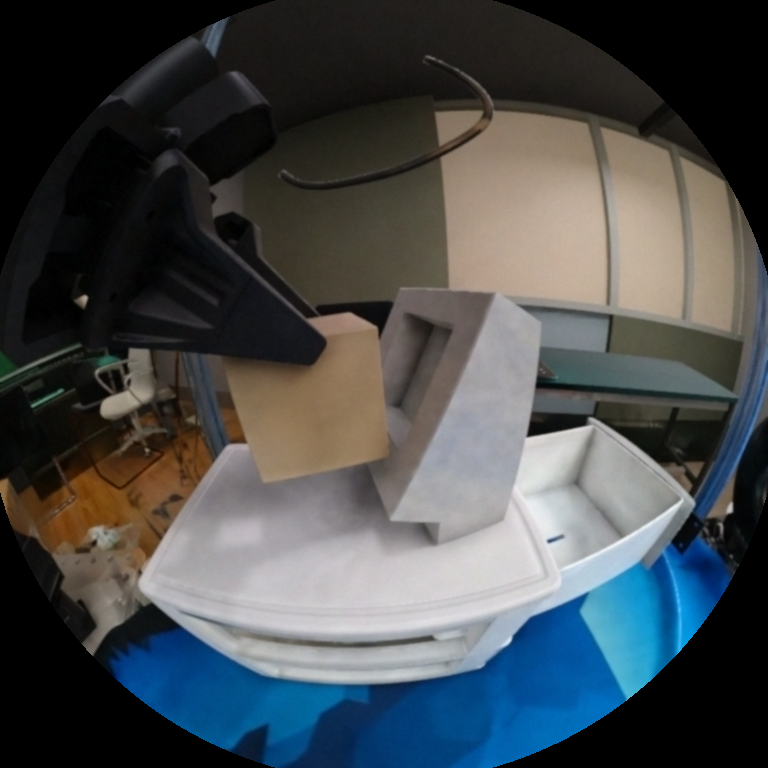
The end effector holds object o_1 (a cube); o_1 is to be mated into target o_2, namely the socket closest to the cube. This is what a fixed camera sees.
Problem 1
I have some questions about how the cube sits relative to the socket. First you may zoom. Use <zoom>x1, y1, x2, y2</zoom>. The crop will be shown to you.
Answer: <zoom>230, 230, 520, 520</zoom>
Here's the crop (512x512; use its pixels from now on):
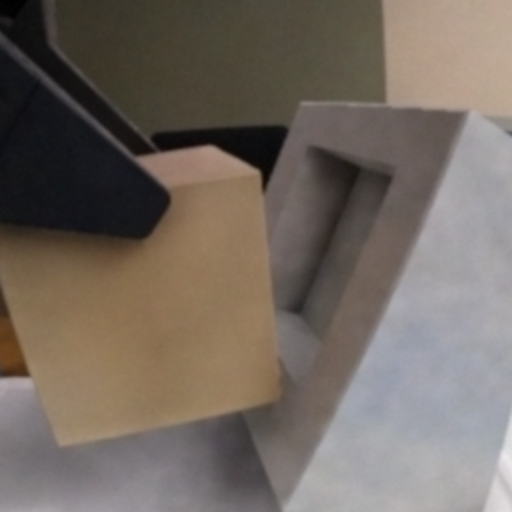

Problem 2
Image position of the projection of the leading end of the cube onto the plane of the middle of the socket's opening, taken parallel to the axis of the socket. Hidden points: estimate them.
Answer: (295, 274)

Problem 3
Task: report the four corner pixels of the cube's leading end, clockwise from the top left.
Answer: (212, 145), (260, 170), (282, 400), (232, 308)

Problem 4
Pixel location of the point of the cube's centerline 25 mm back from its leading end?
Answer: (155, 274)

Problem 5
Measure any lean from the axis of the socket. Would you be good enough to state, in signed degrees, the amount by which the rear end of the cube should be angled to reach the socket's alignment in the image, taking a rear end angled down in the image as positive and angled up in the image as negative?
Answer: -27°

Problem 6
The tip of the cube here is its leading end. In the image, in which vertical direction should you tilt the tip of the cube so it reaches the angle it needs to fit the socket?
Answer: Down

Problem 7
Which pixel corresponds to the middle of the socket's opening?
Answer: (305, 248)

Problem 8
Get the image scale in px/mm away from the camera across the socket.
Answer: 1.4

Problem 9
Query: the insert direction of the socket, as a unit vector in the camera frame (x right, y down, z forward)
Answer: [0.89, 0.27, 0.36]

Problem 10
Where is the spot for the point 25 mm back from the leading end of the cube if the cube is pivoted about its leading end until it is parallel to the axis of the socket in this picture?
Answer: (158, 232)

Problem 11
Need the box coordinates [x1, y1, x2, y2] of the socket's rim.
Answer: [246, 144, 397, 390]

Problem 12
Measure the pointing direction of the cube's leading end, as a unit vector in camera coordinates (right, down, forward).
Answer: [0.95, -0.19, 0.24]

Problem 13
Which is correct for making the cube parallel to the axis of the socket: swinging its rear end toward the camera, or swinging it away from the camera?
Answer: Toward

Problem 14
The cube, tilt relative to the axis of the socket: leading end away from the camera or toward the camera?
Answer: Toward

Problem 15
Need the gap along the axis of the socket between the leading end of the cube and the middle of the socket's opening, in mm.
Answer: 16.9

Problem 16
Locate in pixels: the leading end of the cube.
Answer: (242, 258)

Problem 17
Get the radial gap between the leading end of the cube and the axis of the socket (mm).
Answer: 8.4
